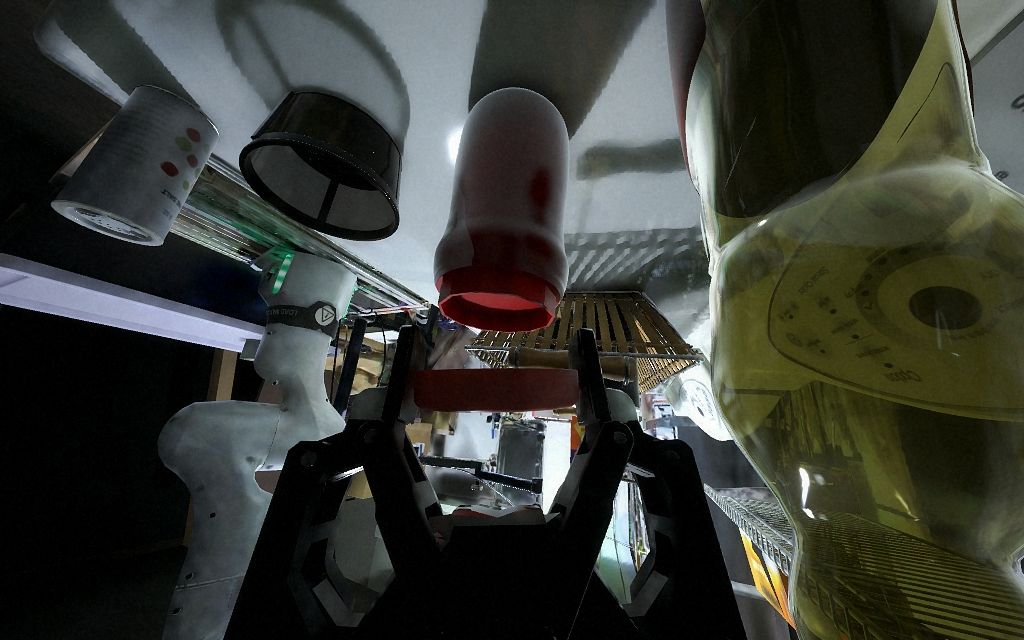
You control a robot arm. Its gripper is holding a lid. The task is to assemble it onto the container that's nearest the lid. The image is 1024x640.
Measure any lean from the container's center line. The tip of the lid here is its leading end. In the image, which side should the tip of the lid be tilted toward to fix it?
Right

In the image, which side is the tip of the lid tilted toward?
Left

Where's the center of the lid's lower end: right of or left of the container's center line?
Right

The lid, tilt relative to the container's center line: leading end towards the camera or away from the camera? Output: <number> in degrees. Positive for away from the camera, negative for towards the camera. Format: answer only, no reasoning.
-8

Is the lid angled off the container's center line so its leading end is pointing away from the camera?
No

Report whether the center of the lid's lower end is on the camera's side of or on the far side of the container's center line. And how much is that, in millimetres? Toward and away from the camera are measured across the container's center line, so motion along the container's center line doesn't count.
Camera's side, 18.3 mm

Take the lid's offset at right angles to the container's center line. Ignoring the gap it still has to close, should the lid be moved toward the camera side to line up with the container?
No
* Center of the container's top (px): (496, 315)
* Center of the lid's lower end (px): (497, 371)
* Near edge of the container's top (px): (498, 292)
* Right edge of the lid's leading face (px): (574, 370)
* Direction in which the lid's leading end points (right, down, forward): [-0.01, -0.98, 0.19]

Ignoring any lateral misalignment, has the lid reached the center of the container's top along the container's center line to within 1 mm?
No
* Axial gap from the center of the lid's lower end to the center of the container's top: 30.6 mm
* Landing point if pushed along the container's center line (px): (504, 302)
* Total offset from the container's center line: 18.6 mm
